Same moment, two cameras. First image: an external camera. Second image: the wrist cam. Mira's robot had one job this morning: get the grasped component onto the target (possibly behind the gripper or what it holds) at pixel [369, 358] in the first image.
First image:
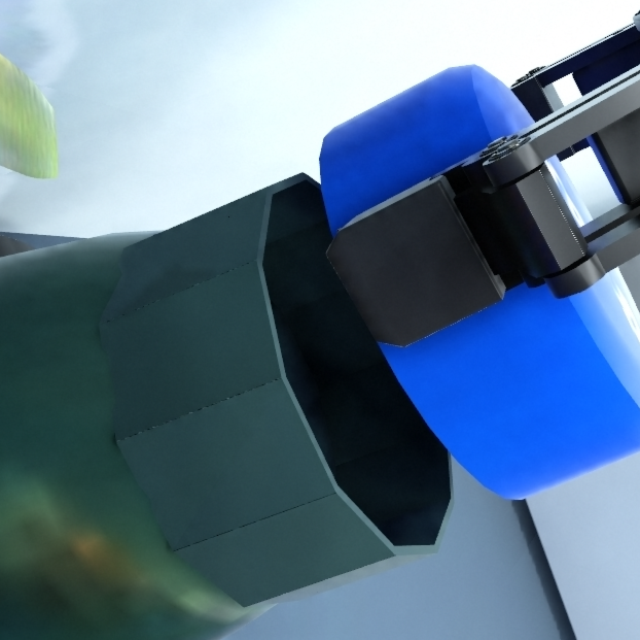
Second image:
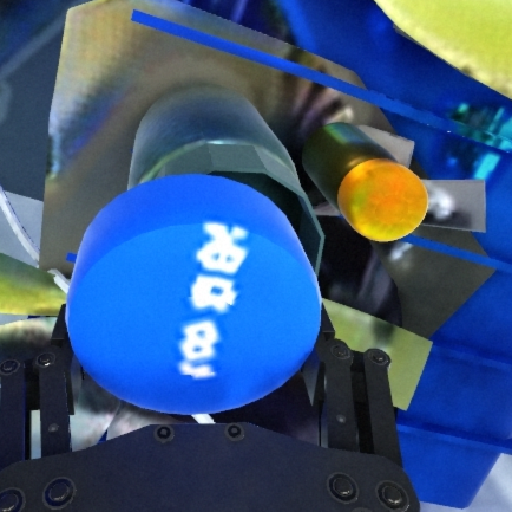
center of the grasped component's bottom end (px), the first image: [436, 307]
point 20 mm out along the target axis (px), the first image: [478, 316]
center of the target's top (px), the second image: [230, 255]
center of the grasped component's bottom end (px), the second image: [190, 272]
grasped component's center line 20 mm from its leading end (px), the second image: [192, 314]
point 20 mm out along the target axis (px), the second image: [238, 287]
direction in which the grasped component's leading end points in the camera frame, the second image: [-0.04, -0.44, 0.90]
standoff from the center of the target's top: 10.1 mm
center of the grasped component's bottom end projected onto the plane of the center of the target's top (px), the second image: [188, 256]
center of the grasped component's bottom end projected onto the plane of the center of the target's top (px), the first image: [386, 327]

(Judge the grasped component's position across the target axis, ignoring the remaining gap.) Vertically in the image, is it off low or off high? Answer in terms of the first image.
High

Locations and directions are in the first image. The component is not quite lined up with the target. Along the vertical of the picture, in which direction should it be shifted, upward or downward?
Downward

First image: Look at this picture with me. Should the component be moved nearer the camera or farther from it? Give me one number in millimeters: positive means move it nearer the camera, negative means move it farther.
+14.1 mm

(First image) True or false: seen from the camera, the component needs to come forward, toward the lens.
True

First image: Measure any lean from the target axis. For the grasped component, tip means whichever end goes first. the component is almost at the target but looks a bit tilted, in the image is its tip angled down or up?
its tip is angled down.

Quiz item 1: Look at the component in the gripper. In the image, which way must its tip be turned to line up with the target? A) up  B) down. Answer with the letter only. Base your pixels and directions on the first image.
A

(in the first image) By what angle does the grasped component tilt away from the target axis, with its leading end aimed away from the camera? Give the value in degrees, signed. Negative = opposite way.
+0.6
